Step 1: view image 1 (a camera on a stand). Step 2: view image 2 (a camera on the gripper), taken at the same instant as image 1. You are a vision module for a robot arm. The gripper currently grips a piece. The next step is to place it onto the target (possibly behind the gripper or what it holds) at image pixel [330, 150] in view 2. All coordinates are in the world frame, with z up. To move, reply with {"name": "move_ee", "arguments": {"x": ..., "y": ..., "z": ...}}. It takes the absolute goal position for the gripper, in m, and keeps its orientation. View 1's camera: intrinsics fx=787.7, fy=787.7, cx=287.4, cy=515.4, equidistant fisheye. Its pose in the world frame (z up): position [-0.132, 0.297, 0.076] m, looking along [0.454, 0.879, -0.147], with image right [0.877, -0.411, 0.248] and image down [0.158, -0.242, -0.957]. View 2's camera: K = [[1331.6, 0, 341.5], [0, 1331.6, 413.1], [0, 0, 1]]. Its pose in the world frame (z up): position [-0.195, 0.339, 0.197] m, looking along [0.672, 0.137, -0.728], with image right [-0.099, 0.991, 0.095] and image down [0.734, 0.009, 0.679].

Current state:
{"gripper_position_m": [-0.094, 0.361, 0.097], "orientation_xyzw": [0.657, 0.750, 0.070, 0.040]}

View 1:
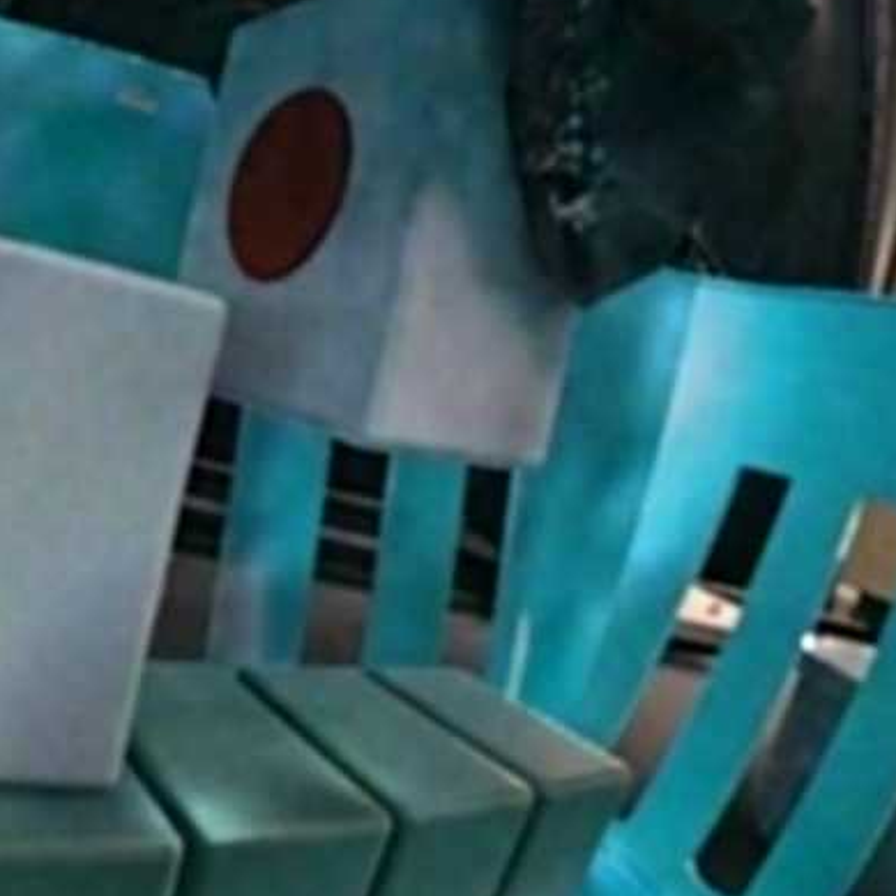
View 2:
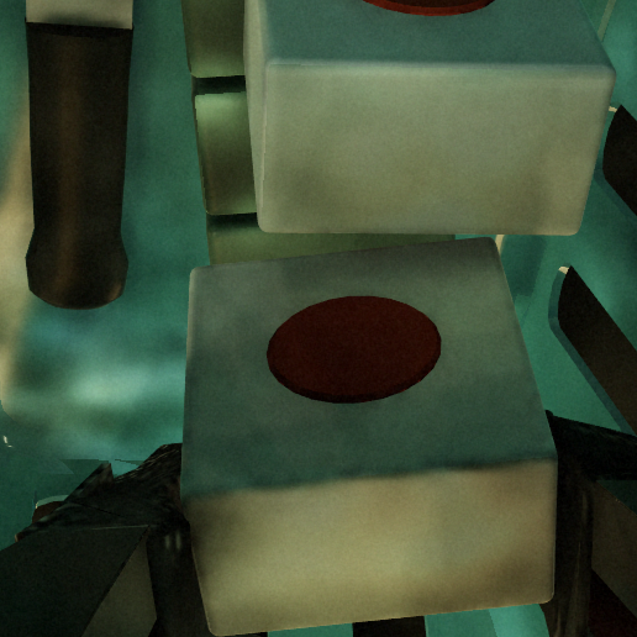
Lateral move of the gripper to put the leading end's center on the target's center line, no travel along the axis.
{"name": "move_ee", "arguments": {"x": -0.097, "y": 0.361, "z": 0.097}}
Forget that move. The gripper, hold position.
{"name": "move_ee", "arguments": {"x": -0.094, "y": 0.361, "z": 0.097}}
